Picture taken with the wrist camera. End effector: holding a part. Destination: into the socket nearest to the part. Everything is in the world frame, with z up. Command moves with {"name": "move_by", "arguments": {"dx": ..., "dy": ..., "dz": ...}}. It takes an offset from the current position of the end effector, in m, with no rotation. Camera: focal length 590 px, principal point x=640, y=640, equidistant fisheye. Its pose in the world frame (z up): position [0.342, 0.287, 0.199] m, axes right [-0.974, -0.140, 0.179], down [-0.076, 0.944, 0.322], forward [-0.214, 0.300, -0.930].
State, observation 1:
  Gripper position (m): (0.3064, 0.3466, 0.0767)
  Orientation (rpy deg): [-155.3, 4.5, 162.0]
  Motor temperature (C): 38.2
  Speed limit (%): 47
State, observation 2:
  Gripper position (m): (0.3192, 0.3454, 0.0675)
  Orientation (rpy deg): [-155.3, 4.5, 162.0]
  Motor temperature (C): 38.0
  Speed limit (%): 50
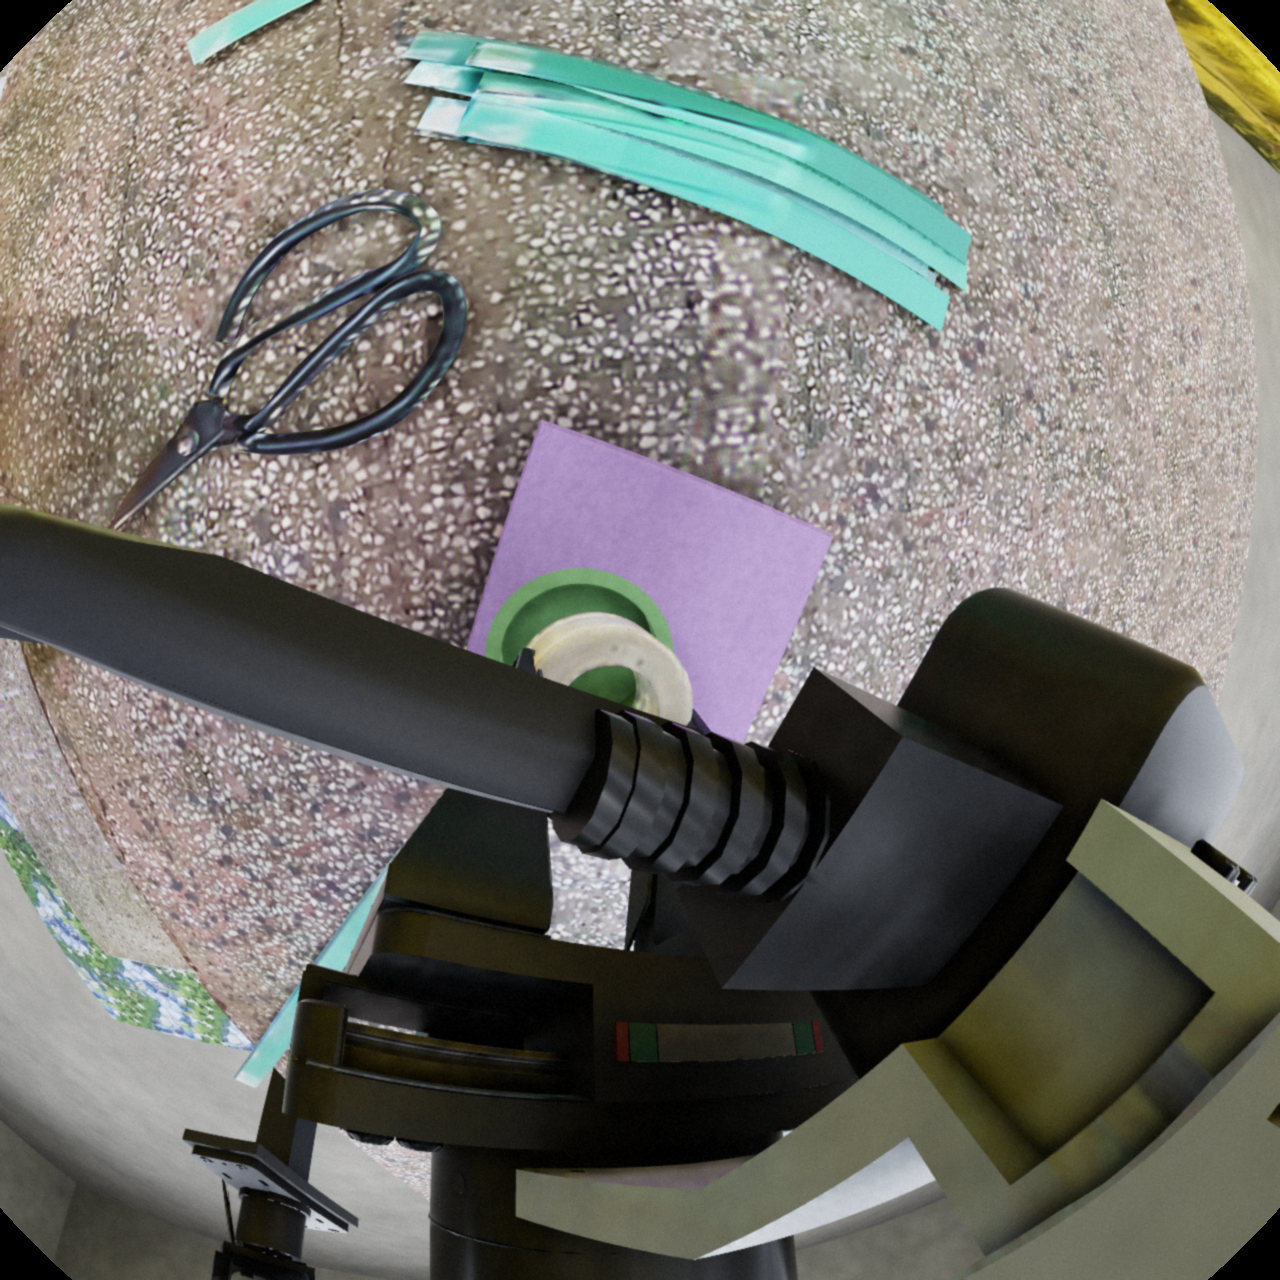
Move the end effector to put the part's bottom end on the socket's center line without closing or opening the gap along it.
{"name": "move_by", "arguments": {"dx": 0.0020, "dy": -0.0027, "dz": 0.0000}}
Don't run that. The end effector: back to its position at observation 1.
{"name": "move_by", "arguments": {"dx": -0.0128, "dy": 0.0012, "dz": 0.0092}}
